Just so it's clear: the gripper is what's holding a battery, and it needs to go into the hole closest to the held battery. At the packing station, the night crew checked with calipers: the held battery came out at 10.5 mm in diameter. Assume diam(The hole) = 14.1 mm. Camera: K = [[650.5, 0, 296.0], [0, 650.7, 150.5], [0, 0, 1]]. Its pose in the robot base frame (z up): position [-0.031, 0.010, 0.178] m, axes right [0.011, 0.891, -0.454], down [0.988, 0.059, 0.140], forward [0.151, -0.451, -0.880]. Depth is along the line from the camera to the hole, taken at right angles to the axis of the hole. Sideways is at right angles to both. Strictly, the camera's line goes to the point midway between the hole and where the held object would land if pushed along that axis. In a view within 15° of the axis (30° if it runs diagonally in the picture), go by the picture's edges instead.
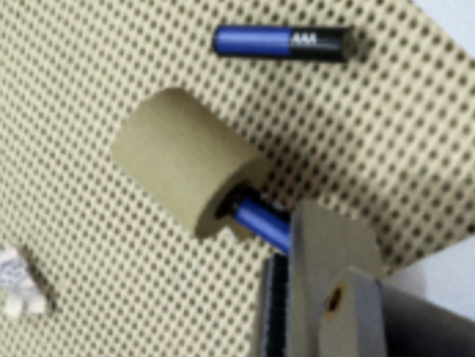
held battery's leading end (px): [239, 200]
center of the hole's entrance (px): [233, 199]
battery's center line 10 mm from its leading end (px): [269, 220]
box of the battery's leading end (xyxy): [227, 184, 250, 217]
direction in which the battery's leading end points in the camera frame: [-0.83, -0.52, 0.20]
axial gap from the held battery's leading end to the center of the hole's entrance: 2 mm
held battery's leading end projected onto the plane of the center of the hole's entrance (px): [235, 197]
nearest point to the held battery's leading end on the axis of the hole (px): [237, 202]
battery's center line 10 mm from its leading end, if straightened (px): [266, 224]
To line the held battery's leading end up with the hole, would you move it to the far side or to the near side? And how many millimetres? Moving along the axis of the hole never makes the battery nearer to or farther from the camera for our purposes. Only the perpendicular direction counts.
Unclear from this view: somewhere between 8 mm to the near side and 3 mm to the far side. I'd look again from closer, or from another side.
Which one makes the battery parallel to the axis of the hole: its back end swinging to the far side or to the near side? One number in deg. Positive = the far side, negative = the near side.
-4
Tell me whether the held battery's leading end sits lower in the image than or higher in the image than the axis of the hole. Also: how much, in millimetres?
1 mm higher
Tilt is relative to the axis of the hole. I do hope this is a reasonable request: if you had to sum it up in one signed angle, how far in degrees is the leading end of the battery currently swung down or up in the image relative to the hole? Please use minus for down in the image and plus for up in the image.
-8°
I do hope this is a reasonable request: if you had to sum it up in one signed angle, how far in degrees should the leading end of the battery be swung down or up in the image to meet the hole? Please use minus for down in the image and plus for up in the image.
+8°
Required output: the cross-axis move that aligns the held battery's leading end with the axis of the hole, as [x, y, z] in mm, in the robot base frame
[0.5, -0.3, 0.4]
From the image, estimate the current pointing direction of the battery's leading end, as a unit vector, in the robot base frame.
[-0.49, -0.86, 0.13]
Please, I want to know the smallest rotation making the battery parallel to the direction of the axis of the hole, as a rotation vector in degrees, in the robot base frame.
[6, -4, -5]
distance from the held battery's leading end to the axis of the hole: 1 mm
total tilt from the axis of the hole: 9 deg
